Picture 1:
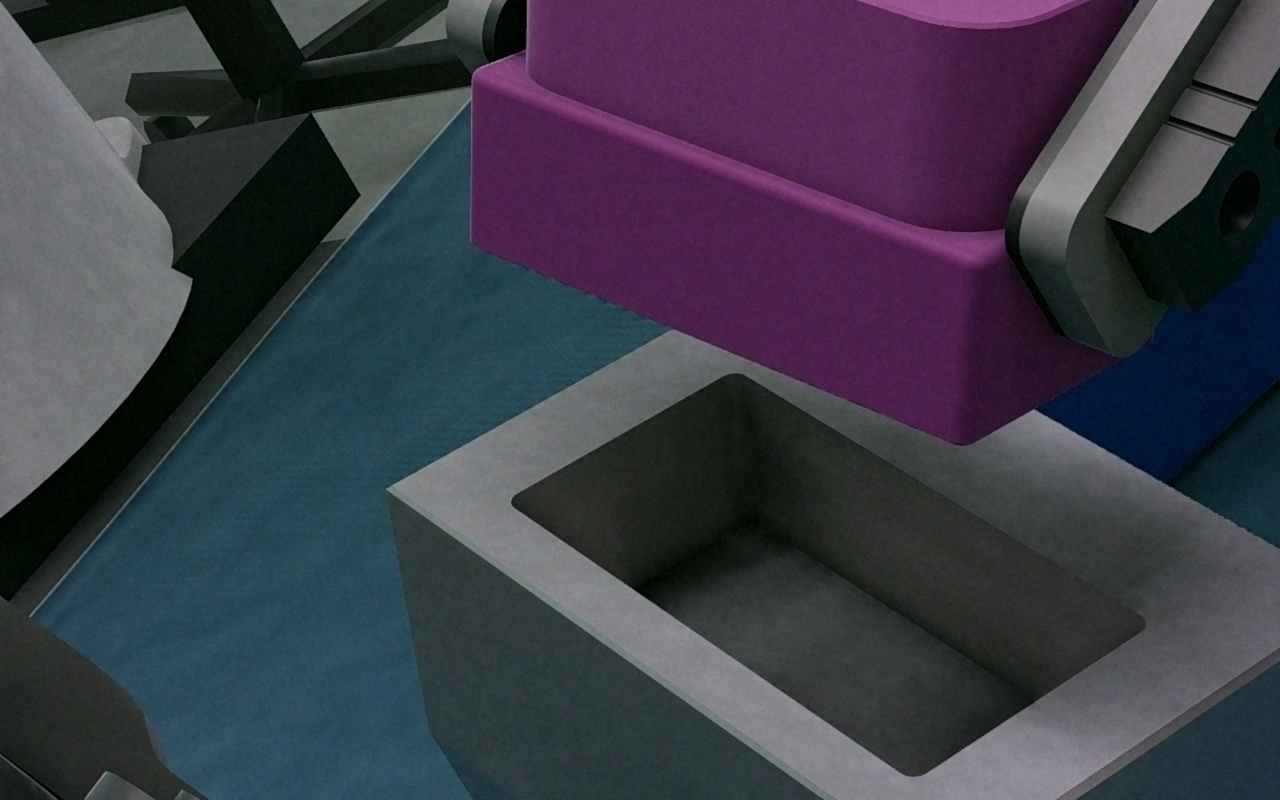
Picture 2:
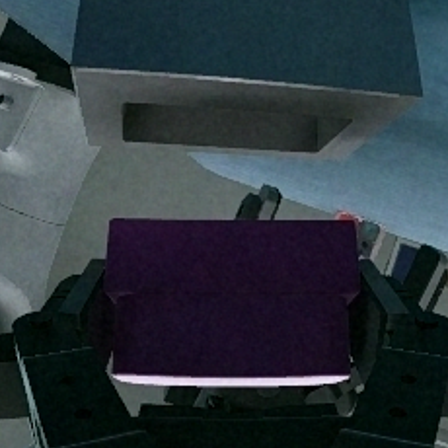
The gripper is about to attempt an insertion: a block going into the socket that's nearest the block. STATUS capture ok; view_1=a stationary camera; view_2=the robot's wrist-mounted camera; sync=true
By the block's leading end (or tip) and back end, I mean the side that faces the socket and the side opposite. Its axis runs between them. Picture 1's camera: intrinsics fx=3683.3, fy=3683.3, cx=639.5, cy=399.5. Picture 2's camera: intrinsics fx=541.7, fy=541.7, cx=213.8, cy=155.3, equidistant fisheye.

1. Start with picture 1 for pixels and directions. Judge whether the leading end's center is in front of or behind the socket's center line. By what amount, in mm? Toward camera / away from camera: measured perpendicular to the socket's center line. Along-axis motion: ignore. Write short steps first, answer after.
Picture 1: leading end at (804, 292), socket at (817, 559)
Picture 2: leading end at (231, 240), socket at (231, 130)
Let g be the gap along the axis, d the offset away from picture 1's camera, and s the offset to the right in picture 1
s ≈ 1.2 mm
In picture 1 it looks 26.2 mm out along the axis: 0.78 g + 0.62 d = 26.2
In picture 2 it looks 30.0 mm out along the axis: 0.94 g - 0.26 d - 0.22 s = 30.0
Solving: g = 32.6 mm, d = 1.3 mm
Final answer: 1.3 mm behind

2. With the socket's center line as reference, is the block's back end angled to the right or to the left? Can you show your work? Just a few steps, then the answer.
Leading end at (804, 292)
20 mm back along its center line: (814, 103)
If it were straight, that would be at (788, 118)
The difference has a component of 27.9 px to the right
At about 10.52 px/mm, that's 27.9 / 10.52 = 2.7 mm
Its back end leans asin(2.7 / 20) = 8° that way, so its leading end points to the left
Final answer: right

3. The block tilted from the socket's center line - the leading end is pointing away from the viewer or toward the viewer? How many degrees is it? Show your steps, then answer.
If it were straight, the block would be seen about 56° from end-on
It's seen about 64° from end-on
Its back end leans 64 - 56 = 8° away from the viewer, so its leading end points toward the viewer
Final answer: 8 degrees toward

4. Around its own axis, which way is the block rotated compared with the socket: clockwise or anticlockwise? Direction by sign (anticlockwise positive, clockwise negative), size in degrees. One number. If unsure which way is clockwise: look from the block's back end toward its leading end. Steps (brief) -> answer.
Across its leading end, its midline runs from (567, 199) to (1065, 395)
Matched to the socket, that would run from (604, 186) to (1028, 412)
So it's rolled about 10° anticlockwise
Final answer: 10

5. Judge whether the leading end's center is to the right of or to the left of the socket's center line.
right
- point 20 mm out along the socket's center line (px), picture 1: (802, 403)
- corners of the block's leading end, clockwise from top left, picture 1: (463, 244), (666, 156), (1159, 342), (965, 451)
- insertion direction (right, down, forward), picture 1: [0.10, 0.81, 0.58]
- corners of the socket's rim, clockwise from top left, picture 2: (121, 101), (355, 119), (316, 153), (122, 141)
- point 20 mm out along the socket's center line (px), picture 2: (231, 197)
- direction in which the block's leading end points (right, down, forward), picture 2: [0.01, -0.88, 0.48]
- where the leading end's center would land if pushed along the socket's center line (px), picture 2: (232, 128)
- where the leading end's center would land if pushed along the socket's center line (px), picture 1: (828, 551)

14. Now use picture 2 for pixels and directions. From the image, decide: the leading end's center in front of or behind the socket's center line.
in front
